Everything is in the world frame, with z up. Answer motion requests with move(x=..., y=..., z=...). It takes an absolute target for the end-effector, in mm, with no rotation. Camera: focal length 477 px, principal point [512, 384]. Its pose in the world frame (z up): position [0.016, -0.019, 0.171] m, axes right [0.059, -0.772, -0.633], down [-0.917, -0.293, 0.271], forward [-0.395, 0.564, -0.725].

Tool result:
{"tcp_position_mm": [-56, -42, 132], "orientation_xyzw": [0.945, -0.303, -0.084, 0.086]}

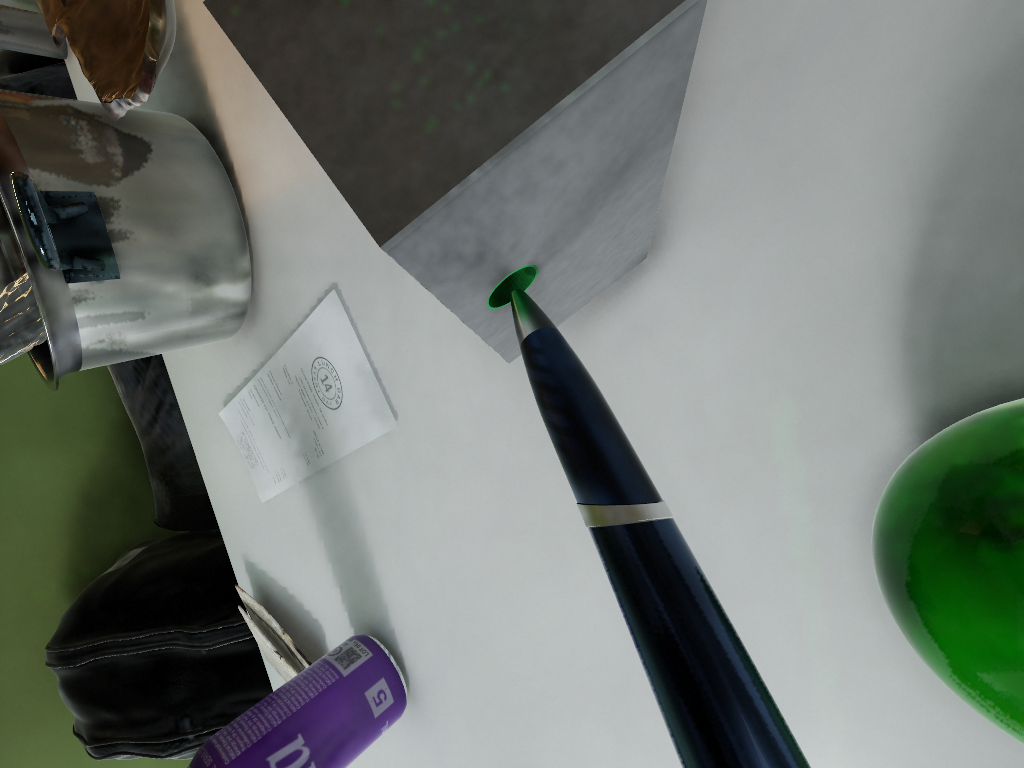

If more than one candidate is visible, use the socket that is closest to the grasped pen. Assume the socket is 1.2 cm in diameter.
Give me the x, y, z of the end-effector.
[-56, -42, 132]
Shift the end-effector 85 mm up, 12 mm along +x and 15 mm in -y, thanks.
move(x=-44, y=-57, z=217)
